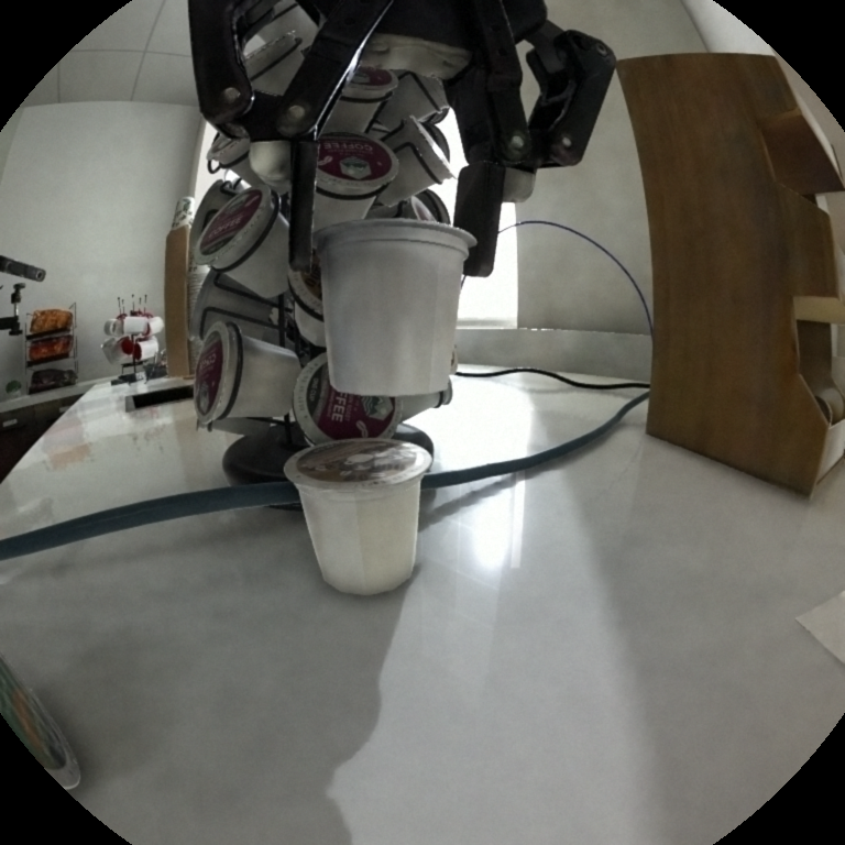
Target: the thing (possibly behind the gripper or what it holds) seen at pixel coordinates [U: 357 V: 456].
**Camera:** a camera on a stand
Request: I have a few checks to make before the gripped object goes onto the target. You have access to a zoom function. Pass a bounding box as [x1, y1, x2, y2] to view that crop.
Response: [250, 230, 640, 620]
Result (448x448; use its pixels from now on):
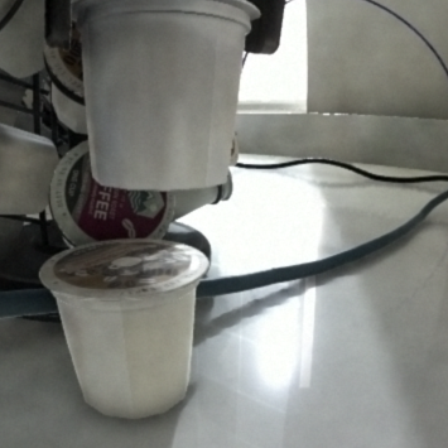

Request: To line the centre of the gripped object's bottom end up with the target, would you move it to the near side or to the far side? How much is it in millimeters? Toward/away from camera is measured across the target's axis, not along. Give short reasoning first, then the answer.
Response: Leading end at (160, 178), target at (123, 259)
Gap along the axis ≈ 24.4 mm
Pushed straight on, it lands at (164, 263)
Its miss has a component of 5.5 px to the near side
Scale that way ≈ 1.15 px/mm
Offset = 5.5 / 1.15 = 4.8 mm
Answer: 4.8 mm to the far side

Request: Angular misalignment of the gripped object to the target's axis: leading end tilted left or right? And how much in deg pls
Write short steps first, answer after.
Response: Leading end at (160, 178)
30 mm back along its center line: (162, 67)
If it were straight, that would be at (158, 67)
The difference has a component of 3.6 px right
At about 3.77 px/mm, that's 3.6 / 3.77 = 1.0 mm
Its top leans asin(1.0 / 30) = 2° that way, so its leading end points left
Answer: 2° left

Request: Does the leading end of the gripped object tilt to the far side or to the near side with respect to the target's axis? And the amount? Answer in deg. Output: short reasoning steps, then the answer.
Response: If it were straight, the gripped object would be seen about 82° from end-on
It's seen about 80° from end-on
Its top leans 82 - 80 = 2° to the near side, so its leading end points to the far side
Answer: 2° to the far side

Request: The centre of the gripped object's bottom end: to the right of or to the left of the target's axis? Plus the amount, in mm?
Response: 11.8 mm right
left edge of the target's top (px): (40, 263)
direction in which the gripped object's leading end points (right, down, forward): [-0.02, 0.96, 0.28]
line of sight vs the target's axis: 71°
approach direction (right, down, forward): [0.01, 0.97, 0.24]
